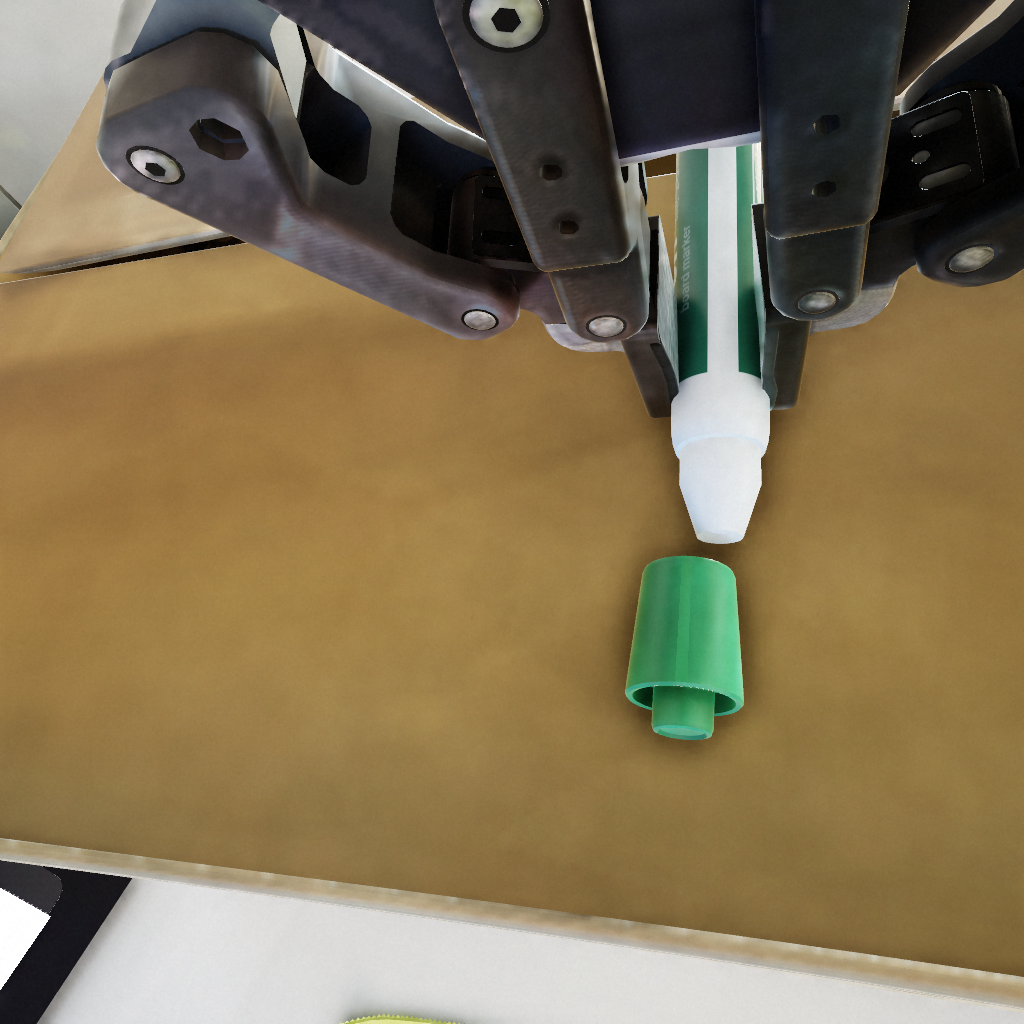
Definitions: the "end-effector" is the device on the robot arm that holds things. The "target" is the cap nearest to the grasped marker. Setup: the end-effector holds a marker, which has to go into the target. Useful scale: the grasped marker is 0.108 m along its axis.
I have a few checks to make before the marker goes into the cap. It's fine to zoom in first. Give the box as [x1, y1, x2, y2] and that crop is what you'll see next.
[500, 300, 840, 640]
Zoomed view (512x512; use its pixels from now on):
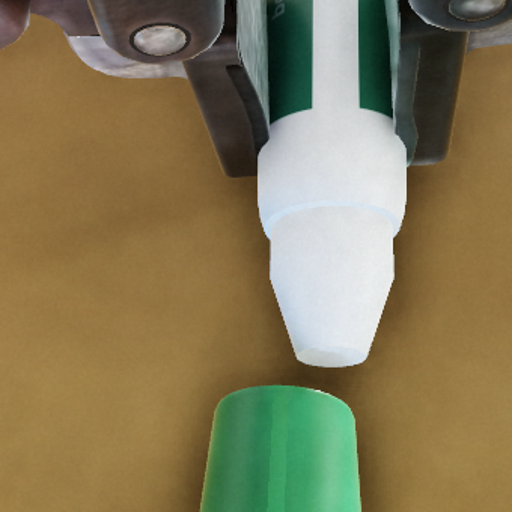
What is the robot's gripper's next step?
Tilt the marker's tail end 9° to the far side, pivoting on its leading end. Move the marker 5.2 mm left and 3.0 mm to the far side. Then push it straight in.
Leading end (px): (331, 357)
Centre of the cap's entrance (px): (283, 413)
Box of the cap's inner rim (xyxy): [221, 387, 347, 437]
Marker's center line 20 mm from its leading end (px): (331, 202)
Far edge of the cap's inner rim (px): (284, 437)
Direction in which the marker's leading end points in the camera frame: [-0.09, 0.94, -0.32]
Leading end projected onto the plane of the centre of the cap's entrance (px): (330, 405)
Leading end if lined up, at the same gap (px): (285, 366)
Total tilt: 9°
